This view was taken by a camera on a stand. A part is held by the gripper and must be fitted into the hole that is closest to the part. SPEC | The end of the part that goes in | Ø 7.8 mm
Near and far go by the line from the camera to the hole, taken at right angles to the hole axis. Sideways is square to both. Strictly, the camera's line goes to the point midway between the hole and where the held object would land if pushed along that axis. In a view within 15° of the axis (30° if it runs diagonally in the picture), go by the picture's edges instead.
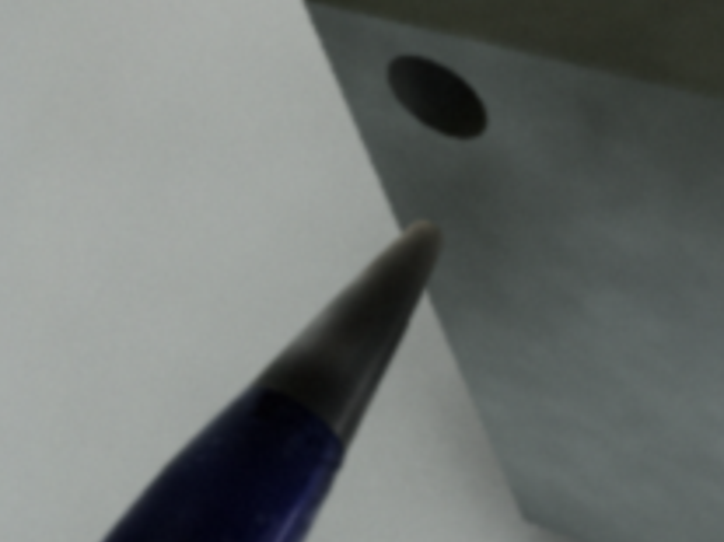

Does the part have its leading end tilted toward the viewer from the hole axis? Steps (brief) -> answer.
If it were straight, the part would be seen about 63° from end-on
It's seen about 60° from end-on
Its rear end leans 63 - 60 = 3° toward the viewer, so its leading end points away from the viewer
So: no
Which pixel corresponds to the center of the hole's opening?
[436, 97]
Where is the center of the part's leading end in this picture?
[430, 230]
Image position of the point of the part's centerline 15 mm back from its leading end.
[322, 382]
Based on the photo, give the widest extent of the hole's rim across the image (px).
116
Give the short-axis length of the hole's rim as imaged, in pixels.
59
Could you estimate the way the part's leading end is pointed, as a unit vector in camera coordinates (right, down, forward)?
[0.41, -0.63, 0.66]
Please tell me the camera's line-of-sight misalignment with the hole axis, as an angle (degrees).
59
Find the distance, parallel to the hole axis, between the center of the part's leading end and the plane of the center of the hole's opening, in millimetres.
10.4 mm
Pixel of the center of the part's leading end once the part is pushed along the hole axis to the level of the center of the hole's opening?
[498, 134]
